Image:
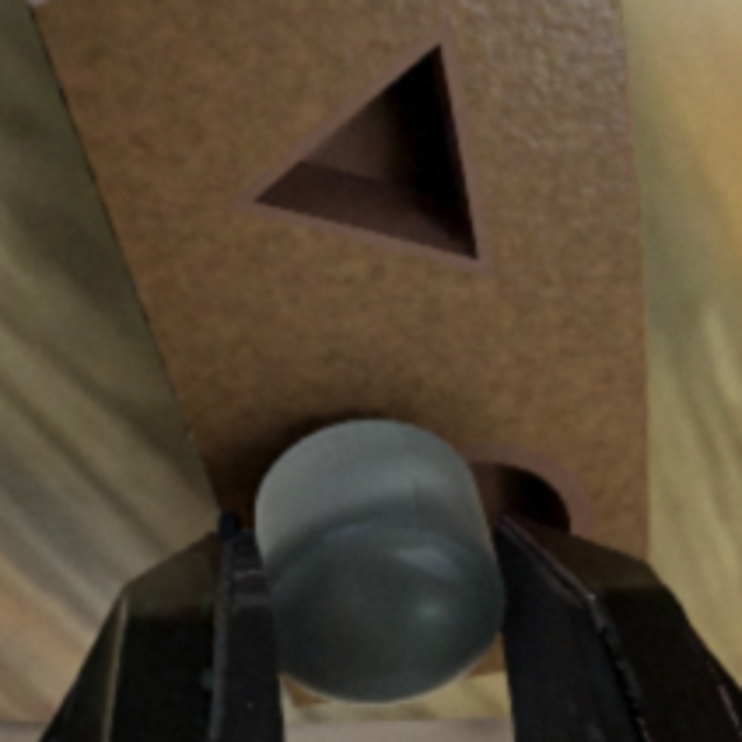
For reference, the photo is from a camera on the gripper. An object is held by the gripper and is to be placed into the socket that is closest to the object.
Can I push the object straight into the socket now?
No. Swing the object's back end 6.9° away from the viewer, pivoting on its leading end. Move the object 9 mm to the right and 11 mm away from the viewer. Then push it straight in.
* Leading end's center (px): [367, 511]
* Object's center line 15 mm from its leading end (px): [381, 614]
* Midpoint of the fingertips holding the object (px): [368, 540]
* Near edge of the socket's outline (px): [453, 464]
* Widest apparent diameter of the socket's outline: 219 px
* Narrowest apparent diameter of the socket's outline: 151 px
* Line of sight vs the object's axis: 37.2°
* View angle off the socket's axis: 46.6°
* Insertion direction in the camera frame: [0.01, -0.63, 0.78]
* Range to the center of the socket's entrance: 11.8 cm
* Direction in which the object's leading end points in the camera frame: [0.02, -0.53, 0.85]
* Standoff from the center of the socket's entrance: 4 mm
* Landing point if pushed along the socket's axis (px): [364, 485]
